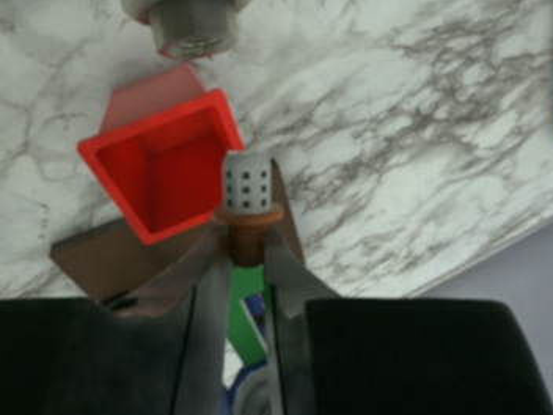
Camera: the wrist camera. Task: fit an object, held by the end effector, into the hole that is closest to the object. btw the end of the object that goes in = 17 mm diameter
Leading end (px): [246, 152]
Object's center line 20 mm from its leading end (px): [247, 206]
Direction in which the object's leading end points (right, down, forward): [0.00, -0.98, -0.20]
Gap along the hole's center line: 0.0364 m
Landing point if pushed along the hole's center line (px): [227, 48]
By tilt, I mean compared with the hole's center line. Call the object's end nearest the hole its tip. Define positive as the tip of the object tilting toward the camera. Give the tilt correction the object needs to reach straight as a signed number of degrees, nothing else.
-6
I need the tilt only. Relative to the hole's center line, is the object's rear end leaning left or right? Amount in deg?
Left, 10°
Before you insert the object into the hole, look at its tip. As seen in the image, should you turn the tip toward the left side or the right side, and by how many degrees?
The left side, 10 degrees
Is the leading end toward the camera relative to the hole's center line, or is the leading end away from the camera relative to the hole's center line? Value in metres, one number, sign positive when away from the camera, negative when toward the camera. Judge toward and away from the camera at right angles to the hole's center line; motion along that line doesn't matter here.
0.0055
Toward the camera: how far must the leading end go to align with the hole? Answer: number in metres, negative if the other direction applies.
0.0055
